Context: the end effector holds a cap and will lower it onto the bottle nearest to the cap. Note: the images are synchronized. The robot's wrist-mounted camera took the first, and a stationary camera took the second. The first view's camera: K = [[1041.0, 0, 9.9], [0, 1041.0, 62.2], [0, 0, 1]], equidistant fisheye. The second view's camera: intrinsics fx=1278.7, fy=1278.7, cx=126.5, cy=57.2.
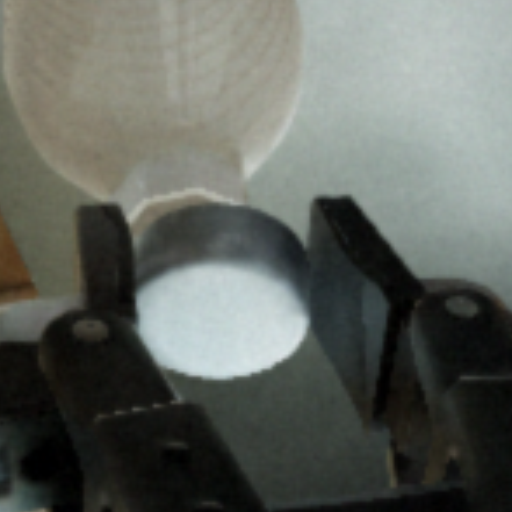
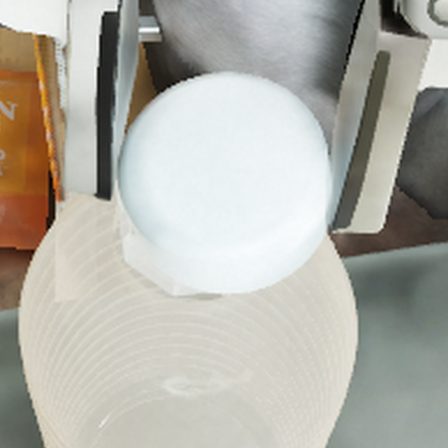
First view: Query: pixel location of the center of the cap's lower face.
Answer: (219, 266)
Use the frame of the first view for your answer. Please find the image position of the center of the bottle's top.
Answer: (184, 240)
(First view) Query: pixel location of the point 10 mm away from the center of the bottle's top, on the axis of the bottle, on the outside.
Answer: (191, 284)
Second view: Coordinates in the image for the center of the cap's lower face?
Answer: (231, 199)
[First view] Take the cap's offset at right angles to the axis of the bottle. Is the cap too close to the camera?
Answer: No.
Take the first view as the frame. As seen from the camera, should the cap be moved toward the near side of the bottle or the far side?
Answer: near
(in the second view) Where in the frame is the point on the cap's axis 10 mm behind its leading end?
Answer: (221, 168)
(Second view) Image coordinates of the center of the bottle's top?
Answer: (194, 200)
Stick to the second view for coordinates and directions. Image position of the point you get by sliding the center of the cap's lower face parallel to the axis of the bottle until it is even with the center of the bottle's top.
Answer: (229, 213)
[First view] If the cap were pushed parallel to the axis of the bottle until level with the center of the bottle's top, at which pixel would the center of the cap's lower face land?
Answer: (215, 245)
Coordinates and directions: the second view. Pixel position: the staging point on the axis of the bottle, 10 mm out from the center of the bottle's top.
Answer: (196, 170)
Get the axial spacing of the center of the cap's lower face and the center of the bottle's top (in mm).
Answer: 4.9
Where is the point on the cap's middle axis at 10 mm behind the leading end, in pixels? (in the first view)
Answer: (215, 311)
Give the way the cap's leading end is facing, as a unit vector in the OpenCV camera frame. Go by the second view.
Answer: [0.20, 0.53, 0.82]
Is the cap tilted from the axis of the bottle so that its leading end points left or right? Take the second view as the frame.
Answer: right
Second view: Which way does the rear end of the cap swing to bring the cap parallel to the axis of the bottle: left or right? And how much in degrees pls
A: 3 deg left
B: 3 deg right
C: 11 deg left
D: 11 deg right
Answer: D
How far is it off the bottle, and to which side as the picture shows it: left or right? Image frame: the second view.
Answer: 5.5 mm to the right
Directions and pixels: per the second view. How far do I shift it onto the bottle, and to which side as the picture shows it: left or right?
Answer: 5.5 mm to the left
